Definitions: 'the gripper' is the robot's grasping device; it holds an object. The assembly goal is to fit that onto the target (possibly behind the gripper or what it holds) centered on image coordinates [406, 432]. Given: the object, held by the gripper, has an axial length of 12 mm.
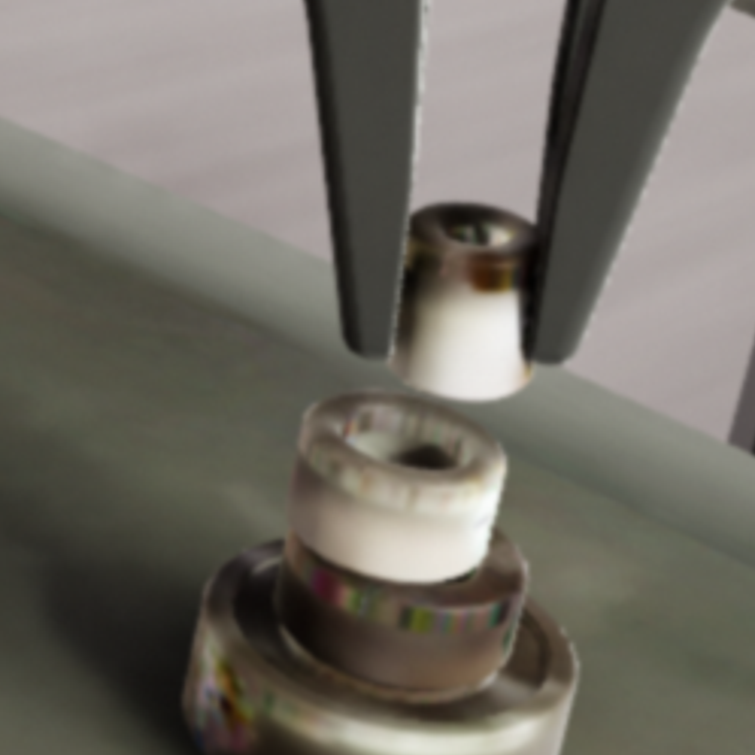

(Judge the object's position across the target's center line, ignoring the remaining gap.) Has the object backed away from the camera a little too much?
No
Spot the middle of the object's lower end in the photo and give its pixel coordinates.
[456, 372]
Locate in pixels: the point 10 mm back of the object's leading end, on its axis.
[473, 251]
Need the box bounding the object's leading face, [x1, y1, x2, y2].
[382, 339, 530, 406]
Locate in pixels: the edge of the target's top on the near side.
[395, 478]
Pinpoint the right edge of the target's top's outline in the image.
[509, 457]
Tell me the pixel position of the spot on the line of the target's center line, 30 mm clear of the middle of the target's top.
[489, 70]
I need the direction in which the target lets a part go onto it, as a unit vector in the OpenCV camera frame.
[-0.19, 0.91, 0.36]
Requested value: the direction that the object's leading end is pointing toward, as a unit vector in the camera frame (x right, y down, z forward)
[-0.10, 0.92, 0.37]
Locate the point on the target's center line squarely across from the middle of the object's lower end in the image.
[424, 357]
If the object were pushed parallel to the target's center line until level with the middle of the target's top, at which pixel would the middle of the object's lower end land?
[439, 447]
